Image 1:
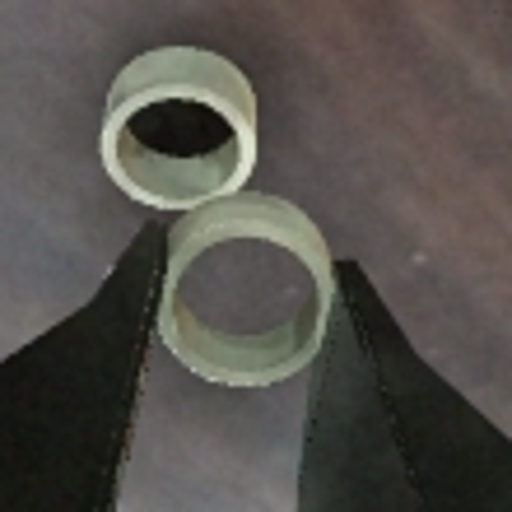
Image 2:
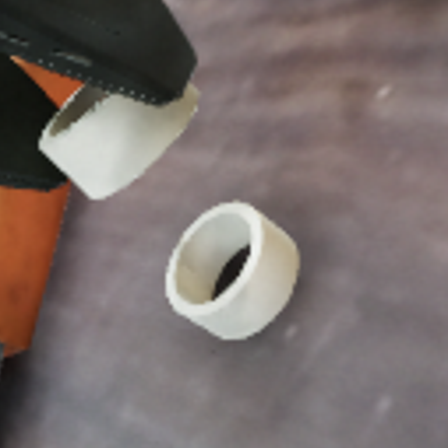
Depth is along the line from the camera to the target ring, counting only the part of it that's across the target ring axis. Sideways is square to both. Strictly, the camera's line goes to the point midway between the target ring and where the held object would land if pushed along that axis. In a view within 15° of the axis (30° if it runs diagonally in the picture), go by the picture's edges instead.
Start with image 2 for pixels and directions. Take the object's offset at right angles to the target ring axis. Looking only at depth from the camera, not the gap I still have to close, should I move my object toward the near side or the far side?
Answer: Toward the far side.

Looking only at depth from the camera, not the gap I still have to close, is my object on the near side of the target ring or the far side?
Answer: It's on the near side.

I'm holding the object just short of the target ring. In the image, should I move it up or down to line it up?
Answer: down

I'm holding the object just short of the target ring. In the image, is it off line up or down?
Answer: up

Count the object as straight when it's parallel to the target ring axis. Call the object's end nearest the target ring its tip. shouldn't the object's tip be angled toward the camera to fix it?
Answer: no

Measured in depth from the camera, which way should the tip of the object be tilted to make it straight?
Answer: Away from the camera

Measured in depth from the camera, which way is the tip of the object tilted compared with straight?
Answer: Toward the camera

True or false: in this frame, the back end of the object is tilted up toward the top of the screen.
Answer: True
